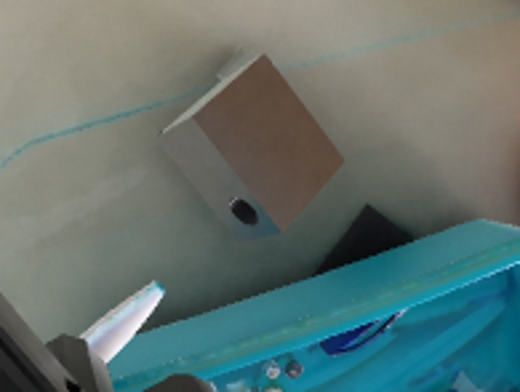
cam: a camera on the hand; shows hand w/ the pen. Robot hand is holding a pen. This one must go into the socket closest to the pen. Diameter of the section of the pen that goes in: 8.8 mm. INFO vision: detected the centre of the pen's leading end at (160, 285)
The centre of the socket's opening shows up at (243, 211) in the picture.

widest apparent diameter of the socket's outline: 36 px
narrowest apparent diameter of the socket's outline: 18 px
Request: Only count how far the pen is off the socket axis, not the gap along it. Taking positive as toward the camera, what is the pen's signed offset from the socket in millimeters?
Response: +3.3 mm
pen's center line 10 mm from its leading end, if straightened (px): (133, 312)
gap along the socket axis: 33.5 mm
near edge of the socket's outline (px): (250, 204)
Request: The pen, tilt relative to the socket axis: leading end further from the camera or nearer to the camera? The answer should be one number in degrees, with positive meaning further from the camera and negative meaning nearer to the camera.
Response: -1.8
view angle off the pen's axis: 71.1°
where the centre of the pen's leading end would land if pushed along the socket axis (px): (243, 202)
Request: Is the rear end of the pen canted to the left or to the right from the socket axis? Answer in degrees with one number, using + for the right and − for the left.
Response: -0.3
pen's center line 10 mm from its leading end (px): (132, 312)
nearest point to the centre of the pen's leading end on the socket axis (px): (162, 293)
